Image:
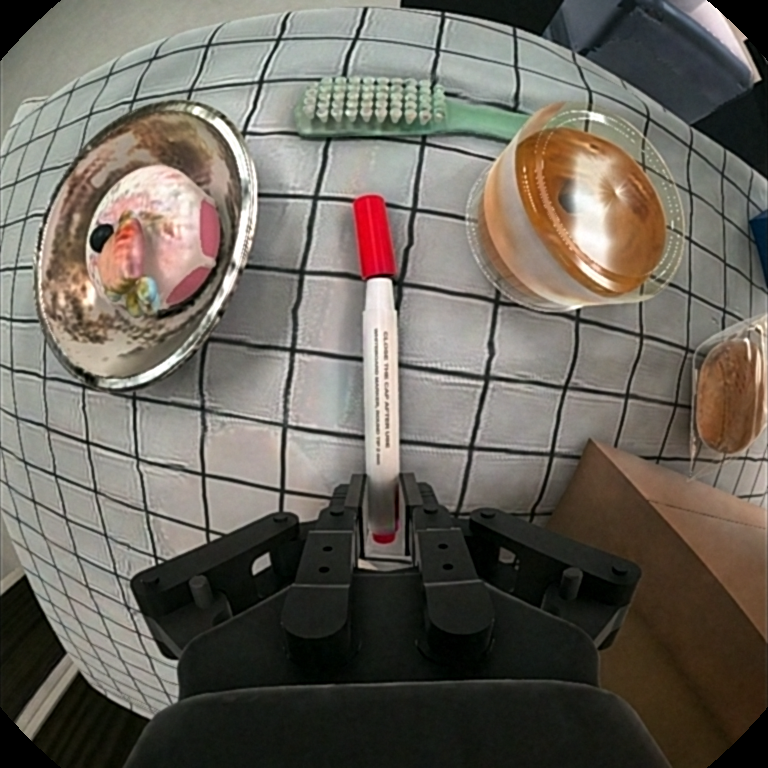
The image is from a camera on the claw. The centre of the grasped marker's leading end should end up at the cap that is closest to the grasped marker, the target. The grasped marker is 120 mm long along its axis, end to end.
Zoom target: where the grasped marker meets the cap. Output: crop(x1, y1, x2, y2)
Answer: crop(290, 260, 440, 410)
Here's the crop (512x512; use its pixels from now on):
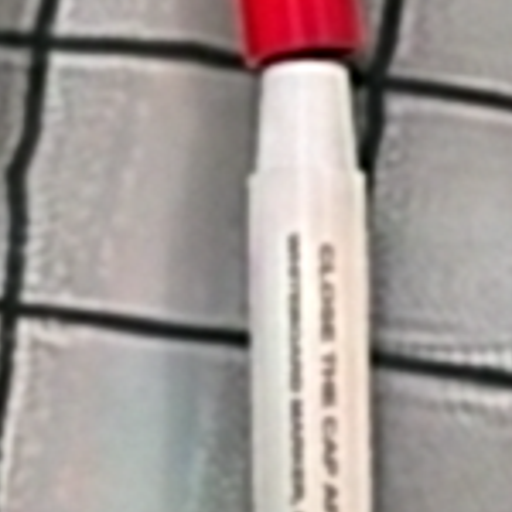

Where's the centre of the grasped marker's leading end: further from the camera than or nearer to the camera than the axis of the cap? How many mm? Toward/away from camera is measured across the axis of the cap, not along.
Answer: Hard to tell from this view: probably between 7.0 mm nearer and 7.0 mm further. A closer look or another angle would help.

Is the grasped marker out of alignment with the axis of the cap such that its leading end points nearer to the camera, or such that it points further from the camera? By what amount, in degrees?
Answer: Further, 7°

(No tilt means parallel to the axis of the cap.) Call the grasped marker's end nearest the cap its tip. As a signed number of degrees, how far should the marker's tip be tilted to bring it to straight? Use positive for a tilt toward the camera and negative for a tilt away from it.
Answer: +7°
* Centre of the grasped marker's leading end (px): (305, 70)
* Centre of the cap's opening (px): (306, 56)
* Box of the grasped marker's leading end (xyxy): [262, 59, 348, 81]
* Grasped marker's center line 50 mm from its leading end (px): (311, 457)
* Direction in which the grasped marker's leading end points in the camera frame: [-0.02, -1.00, -0.04]
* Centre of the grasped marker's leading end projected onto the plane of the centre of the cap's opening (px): (302, 55)
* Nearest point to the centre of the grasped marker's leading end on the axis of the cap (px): (308, 72)
